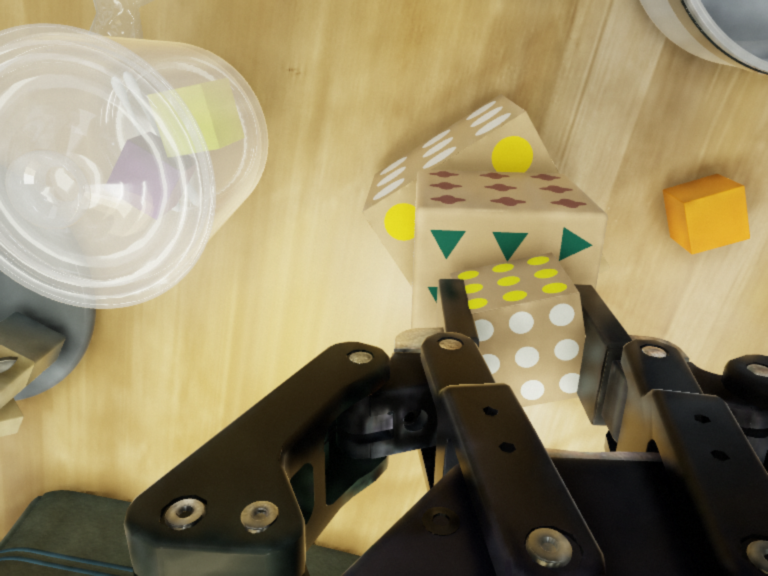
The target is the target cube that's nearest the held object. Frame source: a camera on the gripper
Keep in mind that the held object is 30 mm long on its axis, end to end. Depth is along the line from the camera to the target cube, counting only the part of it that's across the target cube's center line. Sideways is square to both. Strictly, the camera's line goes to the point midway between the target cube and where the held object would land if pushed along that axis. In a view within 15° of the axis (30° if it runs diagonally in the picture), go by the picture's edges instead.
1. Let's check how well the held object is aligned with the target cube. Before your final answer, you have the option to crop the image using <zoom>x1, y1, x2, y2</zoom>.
<zoom>380, 170, 700, 490</zoom>
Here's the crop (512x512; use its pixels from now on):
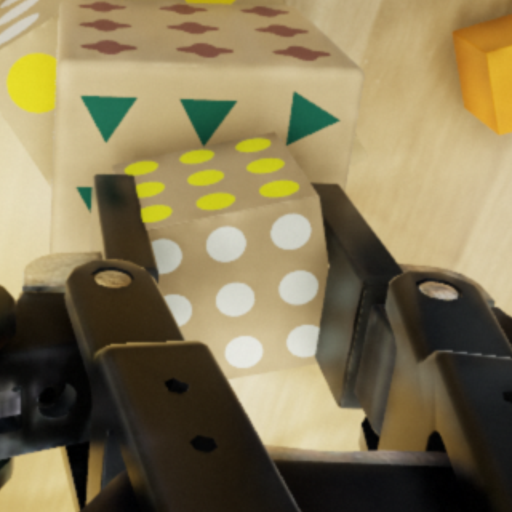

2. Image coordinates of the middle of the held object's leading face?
(205, 220)

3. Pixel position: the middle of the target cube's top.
(197, 205)

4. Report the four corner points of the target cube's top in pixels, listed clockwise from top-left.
(59, 60), (368, 70), (322, 336), (48, 324)

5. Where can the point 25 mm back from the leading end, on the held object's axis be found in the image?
(229, 285)

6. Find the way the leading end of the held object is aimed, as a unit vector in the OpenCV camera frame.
[0.04, -0.38, 0.92]

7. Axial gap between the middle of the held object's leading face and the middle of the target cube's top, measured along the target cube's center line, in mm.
2 mm

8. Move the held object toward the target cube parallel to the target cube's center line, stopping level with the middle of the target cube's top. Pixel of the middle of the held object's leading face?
(203, 216)

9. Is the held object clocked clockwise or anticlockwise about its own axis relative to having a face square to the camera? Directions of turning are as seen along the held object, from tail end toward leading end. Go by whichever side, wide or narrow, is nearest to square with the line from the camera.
Clockwise

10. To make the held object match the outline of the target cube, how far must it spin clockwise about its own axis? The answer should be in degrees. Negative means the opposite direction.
14

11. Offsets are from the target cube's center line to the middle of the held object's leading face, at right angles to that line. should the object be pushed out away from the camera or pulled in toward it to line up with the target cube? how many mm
pulled in toward the camera, 2 mm

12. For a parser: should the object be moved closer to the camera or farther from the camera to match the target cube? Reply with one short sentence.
It should be moved closer to the camera.

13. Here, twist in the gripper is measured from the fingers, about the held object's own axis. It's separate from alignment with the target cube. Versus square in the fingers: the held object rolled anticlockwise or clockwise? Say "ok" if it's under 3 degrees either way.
Anticlockwise

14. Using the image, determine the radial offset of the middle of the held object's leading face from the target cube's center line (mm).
2 mm
